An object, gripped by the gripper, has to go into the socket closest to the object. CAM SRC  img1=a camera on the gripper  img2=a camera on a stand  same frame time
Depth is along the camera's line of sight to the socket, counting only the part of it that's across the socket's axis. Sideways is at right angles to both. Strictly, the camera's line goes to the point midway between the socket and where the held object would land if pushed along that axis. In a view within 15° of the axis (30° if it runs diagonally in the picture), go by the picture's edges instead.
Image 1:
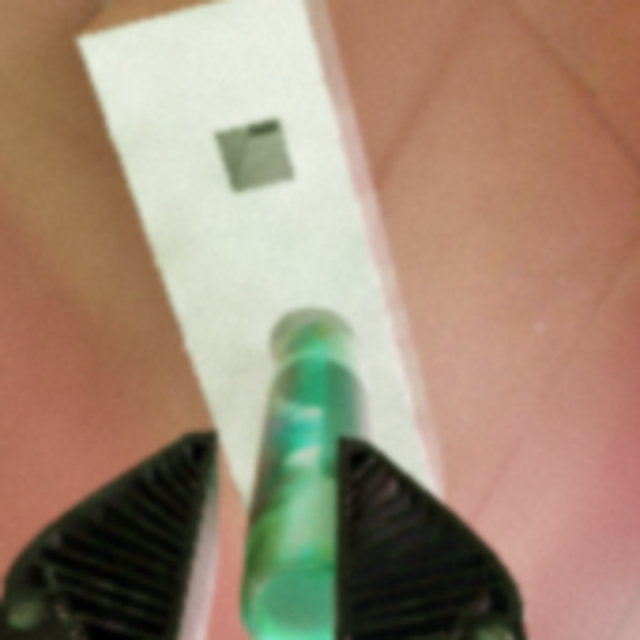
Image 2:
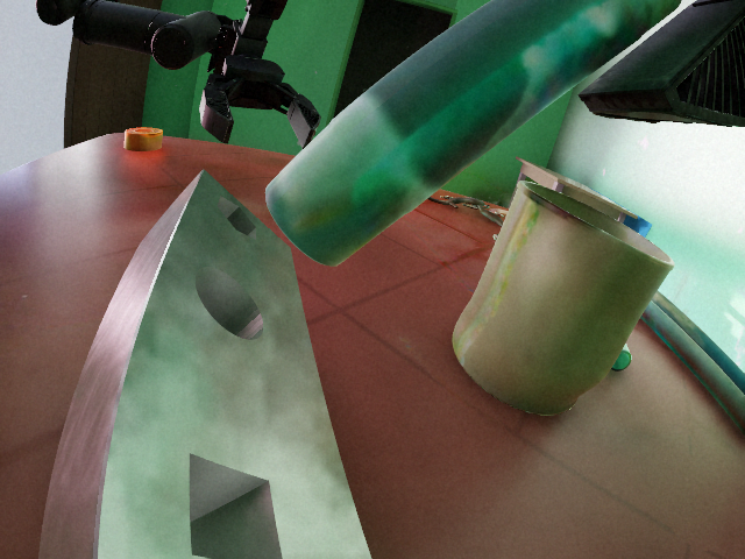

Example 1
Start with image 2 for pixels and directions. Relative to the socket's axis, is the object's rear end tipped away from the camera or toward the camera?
toward
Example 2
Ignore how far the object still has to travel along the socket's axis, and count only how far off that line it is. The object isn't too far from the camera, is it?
No, it isn't.
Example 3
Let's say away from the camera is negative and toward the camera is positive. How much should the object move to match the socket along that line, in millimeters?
-13.0 mm
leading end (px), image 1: (320,360)
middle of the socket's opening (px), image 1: (312,345)
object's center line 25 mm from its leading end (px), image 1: (318,409)
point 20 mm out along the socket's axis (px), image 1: (307,388)
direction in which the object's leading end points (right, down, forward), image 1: [0.06, -0.33, 0.94]
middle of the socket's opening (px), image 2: (230,302)
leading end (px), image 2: (302,226)
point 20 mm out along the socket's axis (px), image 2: (288,248)
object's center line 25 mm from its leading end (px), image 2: (407,136)
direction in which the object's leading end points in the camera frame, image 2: [-0.76, 0.59, 0.28]
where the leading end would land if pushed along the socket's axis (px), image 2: (205,317)
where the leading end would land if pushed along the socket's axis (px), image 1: (326,301)
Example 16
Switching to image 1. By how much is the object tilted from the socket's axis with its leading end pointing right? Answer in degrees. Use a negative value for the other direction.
-1
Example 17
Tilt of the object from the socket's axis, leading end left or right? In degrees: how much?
1 degree left
